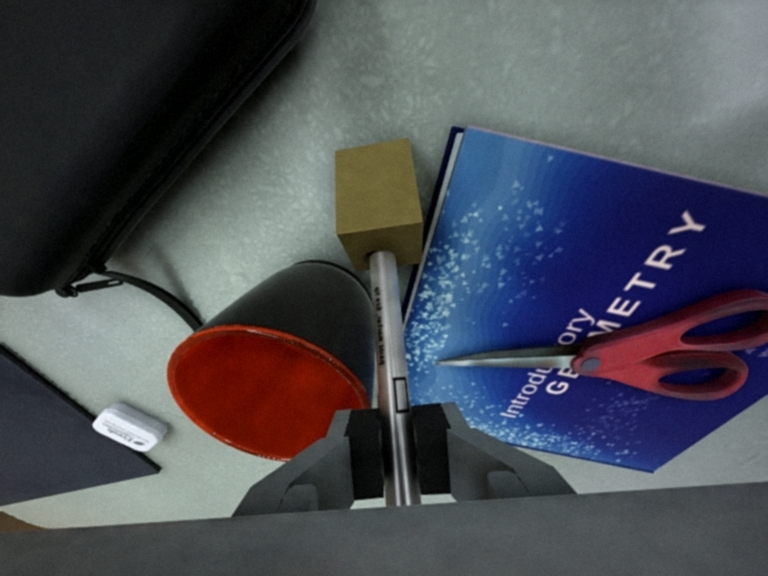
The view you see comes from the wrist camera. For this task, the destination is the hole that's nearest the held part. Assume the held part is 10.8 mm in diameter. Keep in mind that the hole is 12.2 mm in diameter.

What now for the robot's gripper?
Move the held part 2.4 mm to the left and 5.5 mm away from the viewer. Then slide it straight in.

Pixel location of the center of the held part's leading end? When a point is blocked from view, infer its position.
[382, 256]

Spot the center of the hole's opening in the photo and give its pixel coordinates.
[376, 257]

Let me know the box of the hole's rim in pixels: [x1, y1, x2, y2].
[363, 250, 390, 264]

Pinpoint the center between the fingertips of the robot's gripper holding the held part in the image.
[396, 424]

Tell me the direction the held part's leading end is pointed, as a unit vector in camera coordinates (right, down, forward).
[-0.08, -0.92, 0.39]

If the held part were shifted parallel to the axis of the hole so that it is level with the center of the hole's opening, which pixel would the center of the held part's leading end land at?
[381, 250]

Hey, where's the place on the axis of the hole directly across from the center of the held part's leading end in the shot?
[377, 262]

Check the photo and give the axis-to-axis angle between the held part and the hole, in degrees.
0
